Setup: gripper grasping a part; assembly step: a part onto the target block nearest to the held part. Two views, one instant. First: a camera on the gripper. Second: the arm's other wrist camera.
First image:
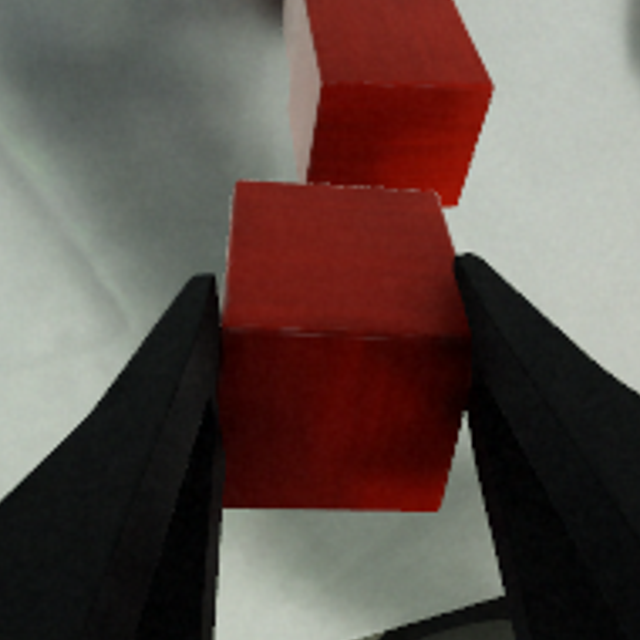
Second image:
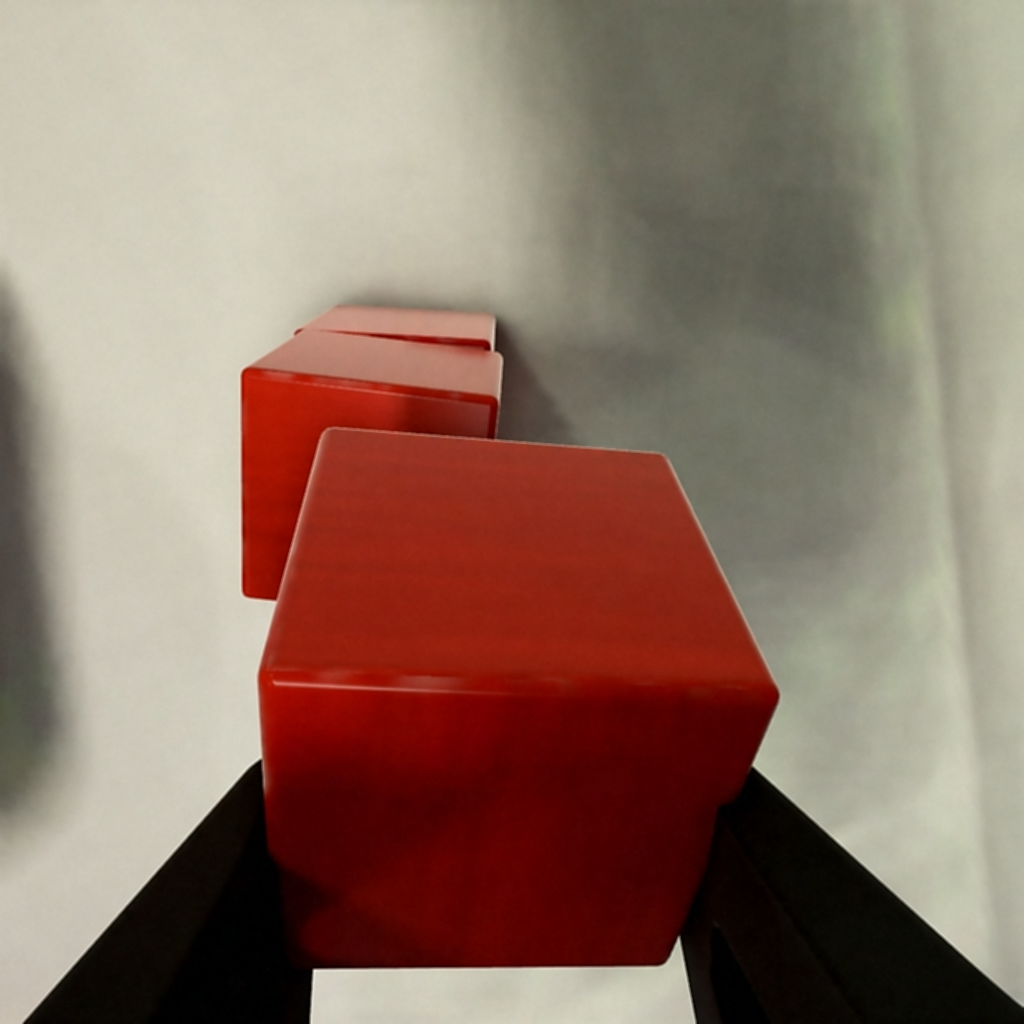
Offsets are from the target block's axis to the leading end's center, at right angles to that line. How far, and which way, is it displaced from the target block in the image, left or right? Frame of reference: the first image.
15.9 mm left

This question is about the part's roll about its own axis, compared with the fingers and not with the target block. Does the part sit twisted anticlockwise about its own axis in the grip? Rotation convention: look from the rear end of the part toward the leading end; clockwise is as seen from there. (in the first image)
no

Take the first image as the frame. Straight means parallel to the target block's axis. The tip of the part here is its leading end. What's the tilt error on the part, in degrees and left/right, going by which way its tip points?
2° right

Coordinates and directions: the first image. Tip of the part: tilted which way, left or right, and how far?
2° to the right

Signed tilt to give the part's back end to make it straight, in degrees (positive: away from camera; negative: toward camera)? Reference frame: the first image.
+12°

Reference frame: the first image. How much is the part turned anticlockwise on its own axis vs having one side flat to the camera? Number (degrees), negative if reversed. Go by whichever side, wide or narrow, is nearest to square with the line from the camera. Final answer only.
-10

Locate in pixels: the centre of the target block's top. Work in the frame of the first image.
(396, 152)

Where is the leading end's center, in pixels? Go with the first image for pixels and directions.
(326, 264)

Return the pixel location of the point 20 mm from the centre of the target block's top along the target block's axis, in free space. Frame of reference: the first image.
(420, 236)

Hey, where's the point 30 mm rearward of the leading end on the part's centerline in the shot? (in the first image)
(339, 422)

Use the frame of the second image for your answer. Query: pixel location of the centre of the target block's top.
(363, 504)

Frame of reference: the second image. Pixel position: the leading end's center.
(481, 574)

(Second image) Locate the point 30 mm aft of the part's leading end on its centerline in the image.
(500, 839)

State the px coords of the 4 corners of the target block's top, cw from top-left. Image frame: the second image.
(237, 366), (501, 397), (474, 626), (238, 601)

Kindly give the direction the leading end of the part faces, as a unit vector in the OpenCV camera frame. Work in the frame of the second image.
[-0.07, -0.55, 0.83]

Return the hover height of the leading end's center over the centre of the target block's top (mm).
22.8 mm

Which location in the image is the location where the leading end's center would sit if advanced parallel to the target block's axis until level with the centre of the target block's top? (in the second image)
(488, 495)

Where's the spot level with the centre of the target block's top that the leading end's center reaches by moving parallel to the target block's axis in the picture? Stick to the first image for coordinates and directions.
(309, 164)

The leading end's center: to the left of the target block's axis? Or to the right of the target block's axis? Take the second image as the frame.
right

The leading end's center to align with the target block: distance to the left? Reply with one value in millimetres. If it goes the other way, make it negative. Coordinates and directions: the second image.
14.9
